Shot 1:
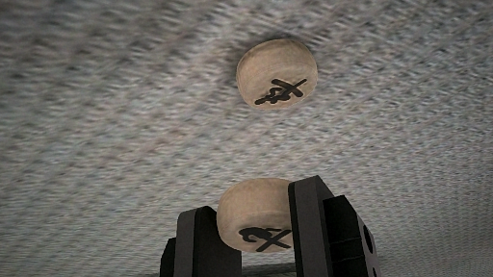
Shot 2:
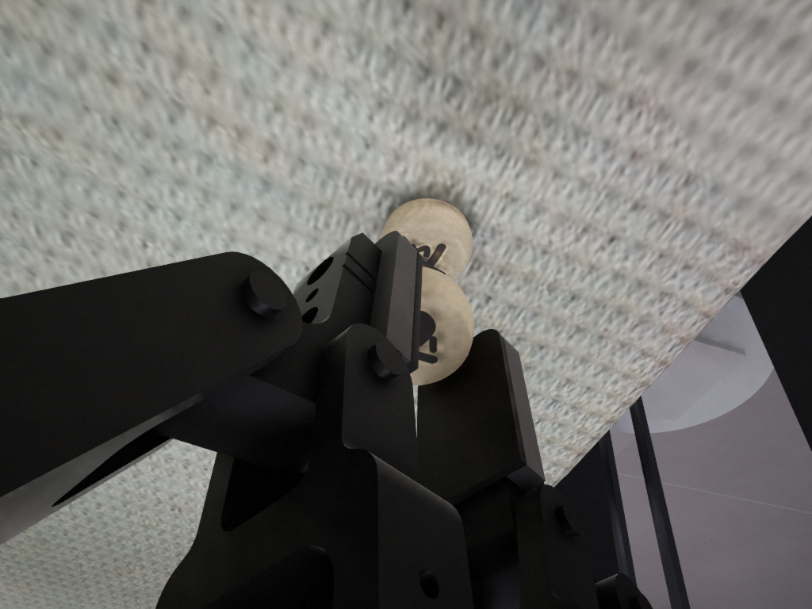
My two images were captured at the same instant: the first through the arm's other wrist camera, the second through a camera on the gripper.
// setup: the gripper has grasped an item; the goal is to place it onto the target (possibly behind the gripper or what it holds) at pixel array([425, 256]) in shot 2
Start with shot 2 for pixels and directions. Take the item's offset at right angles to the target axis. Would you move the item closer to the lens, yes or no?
No
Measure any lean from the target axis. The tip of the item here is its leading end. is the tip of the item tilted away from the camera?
yes
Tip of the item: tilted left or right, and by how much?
Left by 3°
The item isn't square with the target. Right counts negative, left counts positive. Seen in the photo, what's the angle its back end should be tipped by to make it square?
3°
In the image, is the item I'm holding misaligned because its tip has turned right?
No
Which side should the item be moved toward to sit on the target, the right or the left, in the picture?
right
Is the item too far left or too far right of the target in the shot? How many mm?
Left, 1.3 mm
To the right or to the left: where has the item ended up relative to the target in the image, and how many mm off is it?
To the left, 1.3 mm
